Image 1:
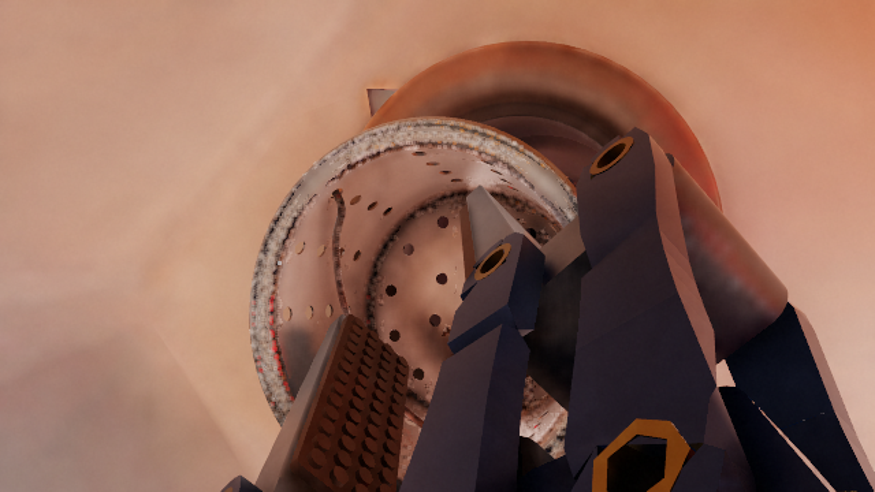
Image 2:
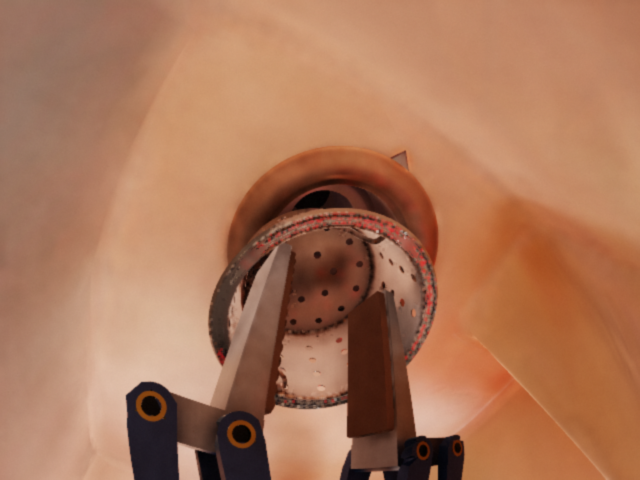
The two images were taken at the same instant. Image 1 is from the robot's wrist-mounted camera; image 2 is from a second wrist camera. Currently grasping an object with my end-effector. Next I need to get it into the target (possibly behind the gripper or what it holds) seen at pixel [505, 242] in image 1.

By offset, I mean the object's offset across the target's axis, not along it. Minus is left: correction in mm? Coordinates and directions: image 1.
5 mm
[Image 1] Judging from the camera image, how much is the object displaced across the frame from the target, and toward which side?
5 mm toward the left
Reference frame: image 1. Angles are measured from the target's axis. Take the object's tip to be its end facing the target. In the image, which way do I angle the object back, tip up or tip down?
Tip up
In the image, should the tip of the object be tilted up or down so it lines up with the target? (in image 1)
up
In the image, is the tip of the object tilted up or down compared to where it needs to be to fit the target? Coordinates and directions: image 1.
down
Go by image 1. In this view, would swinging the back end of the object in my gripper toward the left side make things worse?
Yes
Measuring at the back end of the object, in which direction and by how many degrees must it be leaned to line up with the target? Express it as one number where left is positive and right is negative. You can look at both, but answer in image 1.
-1.8°
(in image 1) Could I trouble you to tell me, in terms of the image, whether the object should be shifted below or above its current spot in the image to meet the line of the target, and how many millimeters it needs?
Above, 16 mm
